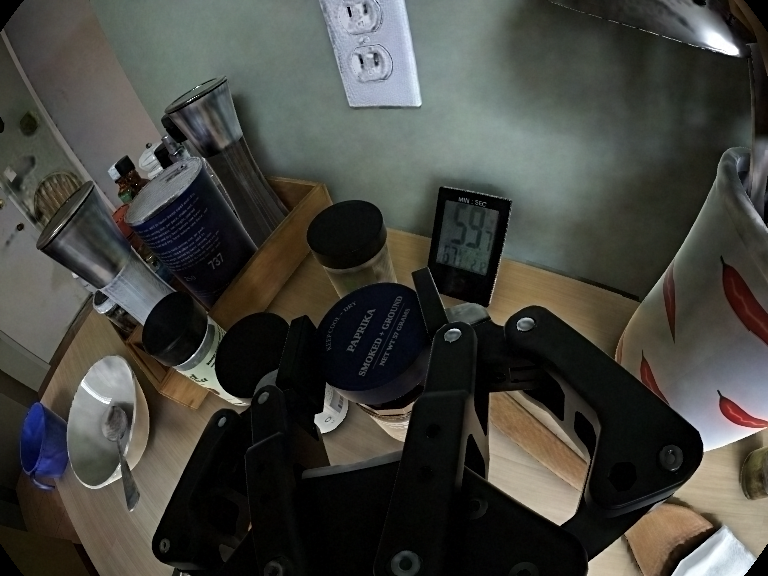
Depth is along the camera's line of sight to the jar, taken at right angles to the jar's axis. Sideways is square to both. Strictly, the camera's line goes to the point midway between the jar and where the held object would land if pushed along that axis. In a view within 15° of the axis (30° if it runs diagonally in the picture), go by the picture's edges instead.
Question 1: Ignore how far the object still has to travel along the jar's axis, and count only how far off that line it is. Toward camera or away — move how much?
1.9 mm toward the camera.

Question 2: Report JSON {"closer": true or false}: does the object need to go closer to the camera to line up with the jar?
{"closer": true}

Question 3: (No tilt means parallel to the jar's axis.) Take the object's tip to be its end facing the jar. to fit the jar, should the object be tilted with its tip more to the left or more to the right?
left

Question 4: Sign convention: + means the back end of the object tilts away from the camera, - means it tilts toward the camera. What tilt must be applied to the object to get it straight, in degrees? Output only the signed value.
-11

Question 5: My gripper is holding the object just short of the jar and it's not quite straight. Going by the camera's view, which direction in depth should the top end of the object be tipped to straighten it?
Toward the camera
